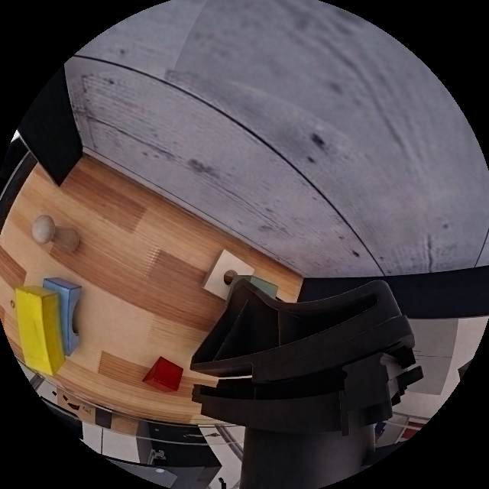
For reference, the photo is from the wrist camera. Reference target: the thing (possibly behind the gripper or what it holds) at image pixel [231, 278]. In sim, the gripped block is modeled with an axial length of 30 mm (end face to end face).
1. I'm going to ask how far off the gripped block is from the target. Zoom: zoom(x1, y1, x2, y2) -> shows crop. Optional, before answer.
zoom(140, 220, 300, 380)
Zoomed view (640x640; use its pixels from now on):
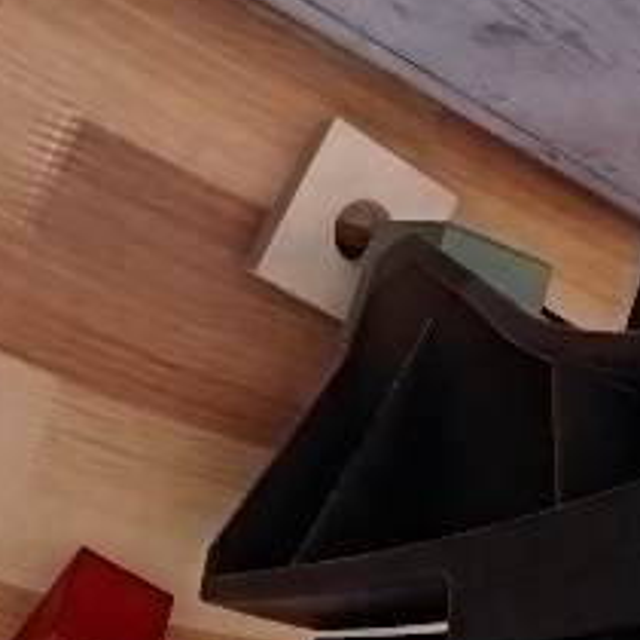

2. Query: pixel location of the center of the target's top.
[365, 232]

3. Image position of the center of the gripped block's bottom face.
[410, 298]

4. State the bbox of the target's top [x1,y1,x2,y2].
[255, 115, 460, 343]

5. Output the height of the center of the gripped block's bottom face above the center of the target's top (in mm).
19.0

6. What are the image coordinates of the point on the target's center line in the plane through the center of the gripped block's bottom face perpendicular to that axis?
[401, 235]

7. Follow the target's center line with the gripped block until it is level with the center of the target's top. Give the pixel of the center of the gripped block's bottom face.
[372, 289]

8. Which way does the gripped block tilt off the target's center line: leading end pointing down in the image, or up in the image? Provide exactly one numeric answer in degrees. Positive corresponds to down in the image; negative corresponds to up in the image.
1

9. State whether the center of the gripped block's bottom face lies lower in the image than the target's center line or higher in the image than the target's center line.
Lower

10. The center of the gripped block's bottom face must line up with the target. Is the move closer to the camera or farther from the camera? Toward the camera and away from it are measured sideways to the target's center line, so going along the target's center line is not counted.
Closer

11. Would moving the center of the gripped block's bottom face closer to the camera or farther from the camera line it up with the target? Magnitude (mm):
4.8 mm closer

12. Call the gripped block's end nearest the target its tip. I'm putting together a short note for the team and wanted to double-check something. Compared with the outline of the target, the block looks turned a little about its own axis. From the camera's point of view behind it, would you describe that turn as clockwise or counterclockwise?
Counterclockwise
